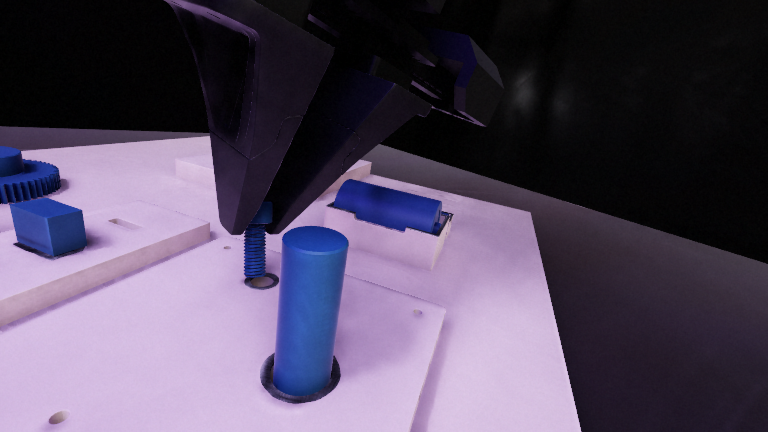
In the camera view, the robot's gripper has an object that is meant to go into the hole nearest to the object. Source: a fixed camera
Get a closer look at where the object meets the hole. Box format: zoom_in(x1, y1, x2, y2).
zoom_in(190, 190, 320, 320)
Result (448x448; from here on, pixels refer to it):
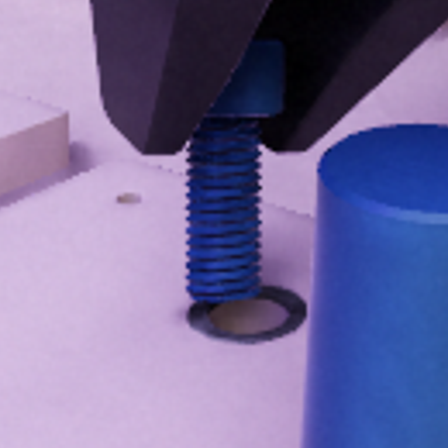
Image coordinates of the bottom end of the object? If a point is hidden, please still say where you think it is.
[223, 293]
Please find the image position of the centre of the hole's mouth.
[248, 312]
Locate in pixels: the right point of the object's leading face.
[261, 291]
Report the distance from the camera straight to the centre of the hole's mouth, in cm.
14.7 cm
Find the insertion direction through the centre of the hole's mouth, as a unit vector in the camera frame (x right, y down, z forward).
[-0.16, 0.93, 0.33]
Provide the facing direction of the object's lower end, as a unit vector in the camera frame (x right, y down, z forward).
[-0.02, 1.00, 0.05]
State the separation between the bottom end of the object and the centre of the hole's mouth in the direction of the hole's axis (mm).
3.3
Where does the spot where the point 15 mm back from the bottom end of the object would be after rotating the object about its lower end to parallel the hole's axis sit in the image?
[227, 171]
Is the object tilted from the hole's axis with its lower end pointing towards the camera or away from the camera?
towards
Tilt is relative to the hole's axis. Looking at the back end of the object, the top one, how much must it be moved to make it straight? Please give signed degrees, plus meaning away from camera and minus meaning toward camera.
-18.6°
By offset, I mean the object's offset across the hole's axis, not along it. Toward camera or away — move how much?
1.3 mm away from the camera.
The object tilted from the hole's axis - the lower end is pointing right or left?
right
